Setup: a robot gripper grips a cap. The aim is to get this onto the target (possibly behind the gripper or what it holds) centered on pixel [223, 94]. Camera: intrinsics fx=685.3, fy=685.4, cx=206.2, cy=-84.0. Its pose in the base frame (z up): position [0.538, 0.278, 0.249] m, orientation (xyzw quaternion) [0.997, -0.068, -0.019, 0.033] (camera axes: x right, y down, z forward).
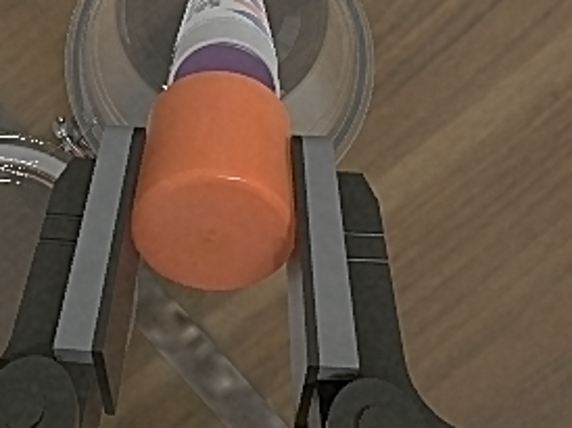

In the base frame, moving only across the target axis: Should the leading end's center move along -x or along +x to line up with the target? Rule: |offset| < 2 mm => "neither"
neither
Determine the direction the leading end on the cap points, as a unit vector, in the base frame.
[0.08, 0.36, -0.93]
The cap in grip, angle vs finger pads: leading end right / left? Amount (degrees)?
0°
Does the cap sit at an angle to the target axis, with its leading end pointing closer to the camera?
Yes
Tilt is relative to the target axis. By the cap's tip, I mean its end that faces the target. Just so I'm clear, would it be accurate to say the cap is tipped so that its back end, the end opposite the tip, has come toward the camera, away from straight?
No
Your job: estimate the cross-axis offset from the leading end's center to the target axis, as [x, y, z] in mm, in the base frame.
[0.6, 0.0, 0.0]
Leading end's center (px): [219, 127]
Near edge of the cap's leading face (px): [220, 70]
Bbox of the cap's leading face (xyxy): [148, 70, 290, 180]
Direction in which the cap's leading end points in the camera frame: [0.06, -0.43, 0.90]
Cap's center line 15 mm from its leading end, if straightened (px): [217, 160]
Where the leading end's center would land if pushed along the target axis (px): [220, 95]
